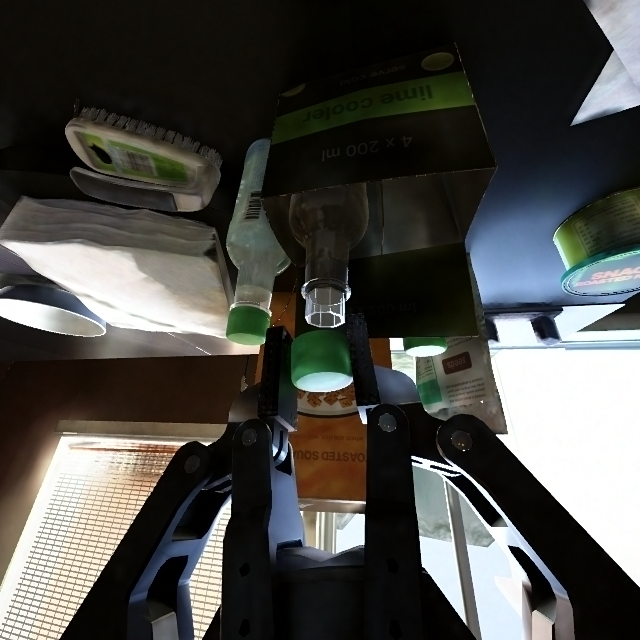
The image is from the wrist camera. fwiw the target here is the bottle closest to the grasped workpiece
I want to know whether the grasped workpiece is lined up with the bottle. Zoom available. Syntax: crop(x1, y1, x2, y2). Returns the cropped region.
crop(260, 240, 420, 400)
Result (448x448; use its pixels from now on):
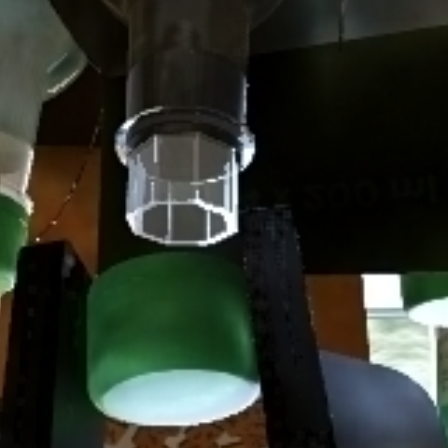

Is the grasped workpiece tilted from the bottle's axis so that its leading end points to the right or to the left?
Left

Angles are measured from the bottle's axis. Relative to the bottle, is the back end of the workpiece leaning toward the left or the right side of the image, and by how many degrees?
Toward the right side, 5.2 degrees

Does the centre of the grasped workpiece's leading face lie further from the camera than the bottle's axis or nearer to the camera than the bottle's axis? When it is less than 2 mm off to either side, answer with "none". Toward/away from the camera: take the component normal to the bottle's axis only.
Nearer

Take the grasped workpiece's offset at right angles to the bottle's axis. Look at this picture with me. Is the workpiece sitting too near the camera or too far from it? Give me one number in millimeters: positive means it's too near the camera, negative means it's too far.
+13 mm

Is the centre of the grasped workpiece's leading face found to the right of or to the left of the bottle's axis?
Left

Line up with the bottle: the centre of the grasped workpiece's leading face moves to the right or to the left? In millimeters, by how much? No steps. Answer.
Right, 1 mm

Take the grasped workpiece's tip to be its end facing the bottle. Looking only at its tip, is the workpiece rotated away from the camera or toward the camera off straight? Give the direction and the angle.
Away from the camera, 9.7°

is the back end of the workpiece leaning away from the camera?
no

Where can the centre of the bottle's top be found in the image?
[181, 224]

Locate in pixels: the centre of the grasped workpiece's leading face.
[170, 295]

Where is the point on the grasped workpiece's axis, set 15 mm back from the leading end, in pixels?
[176, 386]

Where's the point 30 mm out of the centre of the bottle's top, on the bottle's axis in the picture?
[176, 389]

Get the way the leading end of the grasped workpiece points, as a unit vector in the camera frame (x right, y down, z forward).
[-0.05, -0.83, 0.56]

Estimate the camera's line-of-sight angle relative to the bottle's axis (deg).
65.4°

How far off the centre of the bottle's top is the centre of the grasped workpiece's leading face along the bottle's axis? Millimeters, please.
18 mm

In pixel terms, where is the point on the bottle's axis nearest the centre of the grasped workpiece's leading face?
[178, 319]

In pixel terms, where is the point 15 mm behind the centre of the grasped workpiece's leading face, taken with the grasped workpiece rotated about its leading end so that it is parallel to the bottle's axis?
[167, 391]

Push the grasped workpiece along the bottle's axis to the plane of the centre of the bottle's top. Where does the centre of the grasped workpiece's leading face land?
[174, 191]
